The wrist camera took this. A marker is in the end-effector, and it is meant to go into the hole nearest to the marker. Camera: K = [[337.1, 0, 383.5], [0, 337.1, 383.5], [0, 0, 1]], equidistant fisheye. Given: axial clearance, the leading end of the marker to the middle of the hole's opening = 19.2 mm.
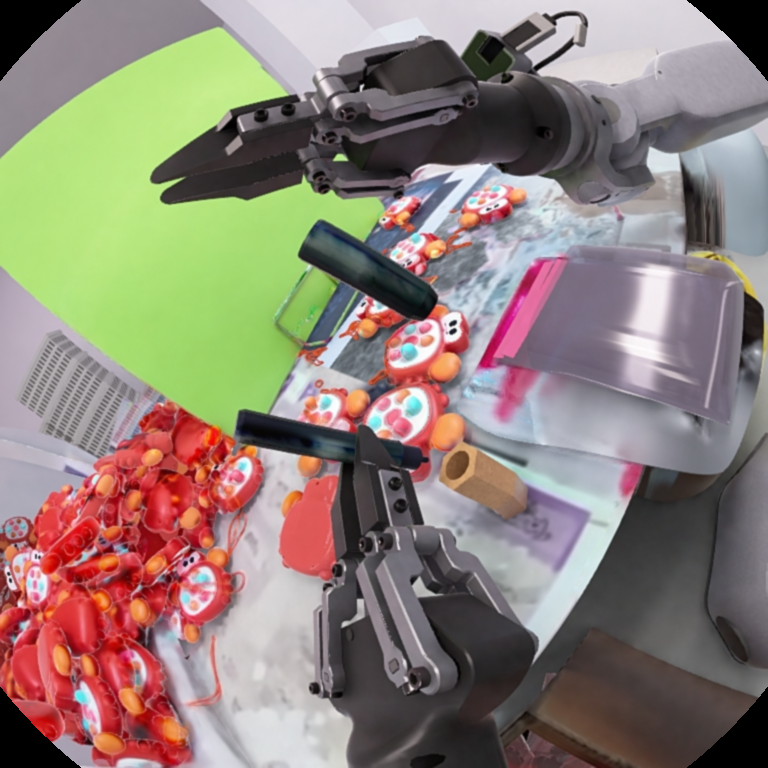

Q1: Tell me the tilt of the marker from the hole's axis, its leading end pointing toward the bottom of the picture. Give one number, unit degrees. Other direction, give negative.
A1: -15.9

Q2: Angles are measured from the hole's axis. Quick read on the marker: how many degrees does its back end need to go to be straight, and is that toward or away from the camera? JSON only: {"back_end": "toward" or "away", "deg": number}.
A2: {"back_end": "away", "deg": 2.5}

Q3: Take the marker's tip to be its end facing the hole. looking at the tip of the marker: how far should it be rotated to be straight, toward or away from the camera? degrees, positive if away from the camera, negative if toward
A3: -2.5°
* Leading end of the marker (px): (428, 460)
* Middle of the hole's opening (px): (457, 465)
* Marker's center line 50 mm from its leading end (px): (343, 446)
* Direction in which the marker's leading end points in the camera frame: [0.87, 0.24, 0.44]
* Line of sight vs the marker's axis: 53.9 degrees
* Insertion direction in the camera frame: [0.78, 0.50, 0.38]
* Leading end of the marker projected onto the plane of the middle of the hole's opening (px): (452, 472)
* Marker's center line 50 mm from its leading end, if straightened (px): (353, 418)
